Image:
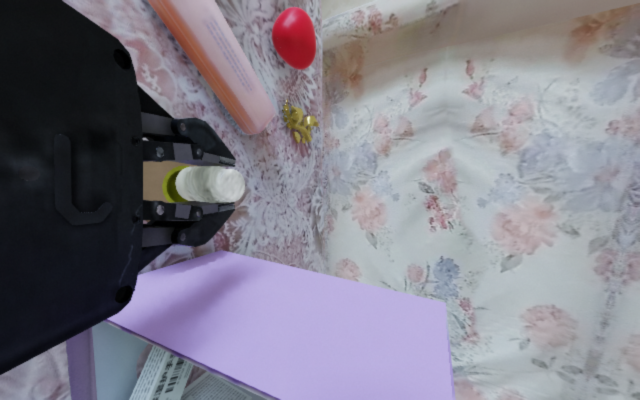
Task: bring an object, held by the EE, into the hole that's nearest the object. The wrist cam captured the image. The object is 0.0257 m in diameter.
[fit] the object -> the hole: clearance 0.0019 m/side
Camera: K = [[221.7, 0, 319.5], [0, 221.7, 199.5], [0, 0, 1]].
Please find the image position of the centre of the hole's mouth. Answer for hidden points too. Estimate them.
(185,187)

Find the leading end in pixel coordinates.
(192,183)

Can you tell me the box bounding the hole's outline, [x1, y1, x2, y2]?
[166, 169, 202, 204]

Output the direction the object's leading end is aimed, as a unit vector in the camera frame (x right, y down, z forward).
[-0.88, -0.06, 0.47]

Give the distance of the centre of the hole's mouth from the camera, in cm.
21.8 cm

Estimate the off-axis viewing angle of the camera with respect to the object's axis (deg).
32 deg

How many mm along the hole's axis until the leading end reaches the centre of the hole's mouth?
25.1 mm

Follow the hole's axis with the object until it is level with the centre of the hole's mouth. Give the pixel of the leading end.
(174,182)

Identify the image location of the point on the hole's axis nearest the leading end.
(204,188)

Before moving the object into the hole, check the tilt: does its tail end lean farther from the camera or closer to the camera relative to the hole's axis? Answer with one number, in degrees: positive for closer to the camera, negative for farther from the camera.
-2

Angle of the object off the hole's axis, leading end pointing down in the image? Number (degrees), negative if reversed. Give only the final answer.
1

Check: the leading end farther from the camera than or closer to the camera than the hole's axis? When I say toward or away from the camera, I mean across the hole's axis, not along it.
closer

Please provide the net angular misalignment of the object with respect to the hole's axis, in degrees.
2 deg

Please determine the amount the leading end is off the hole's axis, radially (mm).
9.9 mm
